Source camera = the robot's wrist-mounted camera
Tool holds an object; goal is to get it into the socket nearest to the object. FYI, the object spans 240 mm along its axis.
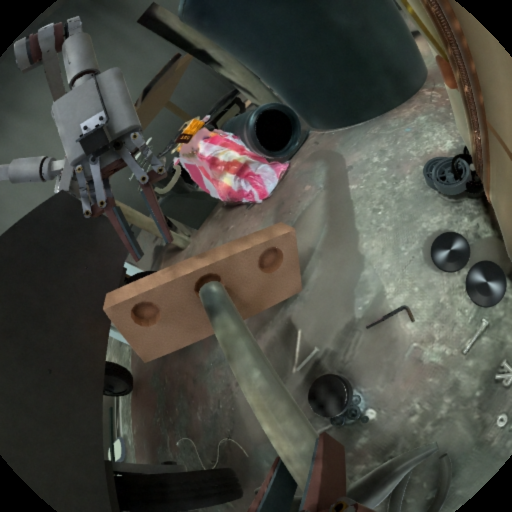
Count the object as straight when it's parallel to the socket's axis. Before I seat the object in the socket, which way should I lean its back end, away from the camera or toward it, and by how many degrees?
Toward the camera, by 11 degrees.
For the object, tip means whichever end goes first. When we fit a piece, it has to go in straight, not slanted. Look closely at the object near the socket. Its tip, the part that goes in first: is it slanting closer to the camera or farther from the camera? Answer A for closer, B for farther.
A
